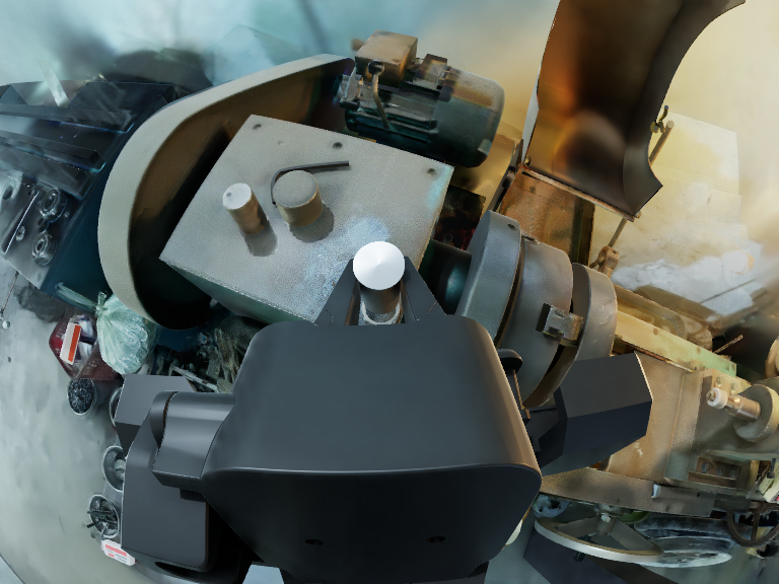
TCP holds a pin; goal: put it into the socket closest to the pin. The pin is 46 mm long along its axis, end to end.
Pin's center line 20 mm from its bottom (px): [380, 284]
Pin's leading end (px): [381, 296]
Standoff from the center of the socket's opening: 39.6 mm
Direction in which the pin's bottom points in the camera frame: [0.00, 0.30, 0.95]
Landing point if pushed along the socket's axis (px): [380, 314]
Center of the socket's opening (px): [380, 307]
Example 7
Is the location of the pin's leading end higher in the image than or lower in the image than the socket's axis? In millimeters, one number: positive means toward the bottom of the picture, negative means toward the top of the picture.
5.0
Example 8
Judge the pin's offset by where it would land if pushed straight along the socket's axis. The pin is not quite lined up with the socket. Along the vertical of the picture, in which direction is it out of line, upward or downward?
Downward
